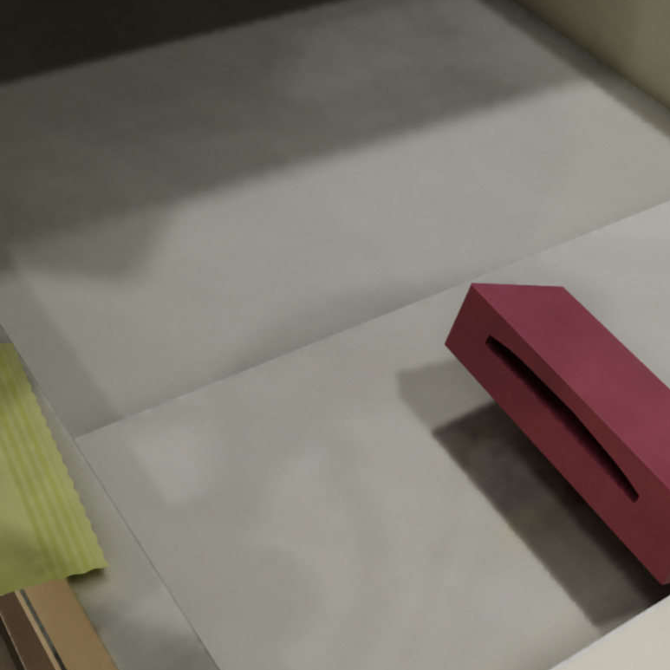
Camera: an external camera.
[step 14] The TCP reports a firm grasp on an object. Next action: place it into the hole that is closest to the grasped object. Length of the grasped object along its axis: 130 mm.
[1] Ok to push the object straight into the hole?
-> No. Tilt the object's tail end 6° toward the top of the picture and 11° toward the viewer, pivoting on its leading end. Then push it straight in.
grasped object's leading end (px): x=57, y=443
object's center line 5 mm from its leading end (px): x=25, y=449
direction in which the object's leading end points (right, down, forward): [0.81, -0.17, 0.56]
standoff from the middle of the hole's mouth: 118.8 mm
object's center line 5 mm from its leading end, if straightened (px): x=27, y=445
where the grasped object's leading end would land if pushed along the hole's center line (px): x=559, y=410
